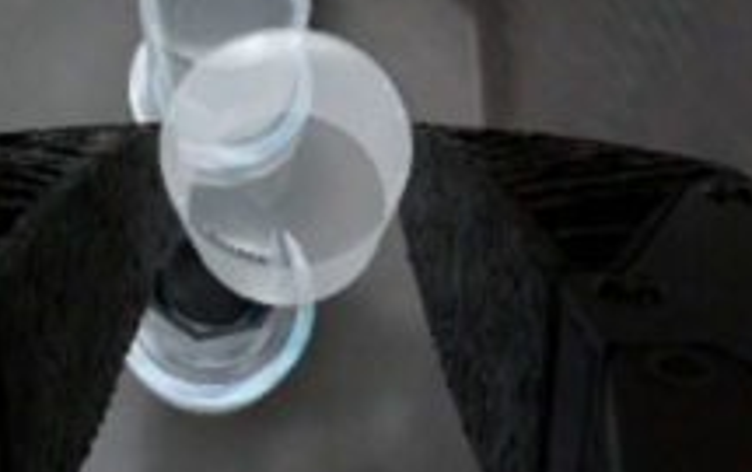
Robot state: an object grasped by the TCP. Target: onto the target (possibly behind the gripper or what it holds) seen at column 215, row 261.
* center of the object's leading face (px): (287, 205)
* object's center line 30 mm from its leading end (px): (286, 149)
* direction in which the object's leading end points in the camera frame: [-0.06, 0.34, 0.94]
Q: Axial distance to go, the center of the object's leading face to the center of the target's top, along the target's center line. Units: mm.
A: Can't tell exactly when looking along the axis: roughly 0 to 13 mm. A side view would settle it.
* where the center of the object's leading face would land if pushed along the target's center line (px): (282, 221)
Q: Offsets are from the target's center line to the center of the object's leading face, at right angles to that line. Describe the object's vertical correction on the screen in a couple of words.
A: Move it down
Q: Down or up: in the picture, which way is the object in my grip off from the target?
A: up
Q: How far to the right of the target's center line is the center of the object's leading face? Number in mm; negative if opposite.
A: 10.9
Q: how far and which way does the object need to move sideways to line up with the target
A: 10.9 mm left
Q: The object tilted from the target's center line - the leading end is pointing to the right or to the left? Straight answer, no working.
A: right
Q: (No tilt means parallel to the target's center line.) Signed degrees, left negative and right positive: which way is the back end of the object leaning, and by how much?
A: -5°
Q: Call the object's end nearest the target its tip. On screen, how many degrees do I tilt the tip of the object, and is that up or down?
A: 2°, down
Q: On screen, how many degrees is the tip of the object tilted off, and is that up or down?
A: 2°, up
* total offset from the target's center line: 13.0 mm
